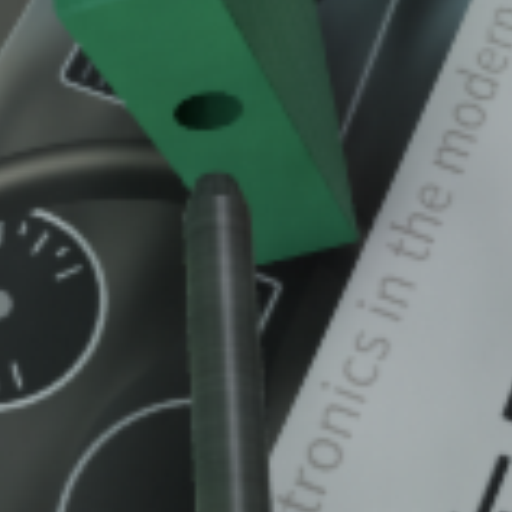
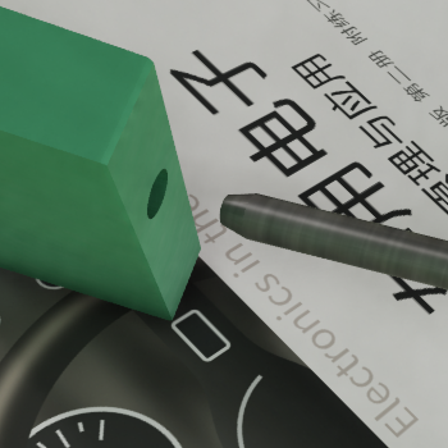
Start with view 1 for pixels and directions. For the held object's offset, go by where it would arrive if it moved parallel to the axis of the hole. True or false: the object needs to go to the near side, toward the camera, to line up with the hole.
False
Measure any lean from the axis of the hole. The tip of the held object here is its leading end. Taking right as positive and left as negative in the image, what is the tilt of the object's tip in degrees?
3°
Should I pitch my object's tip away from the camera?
No.
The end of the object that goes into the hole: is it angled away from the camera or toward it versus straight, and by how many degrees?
Away from the camera, 11°
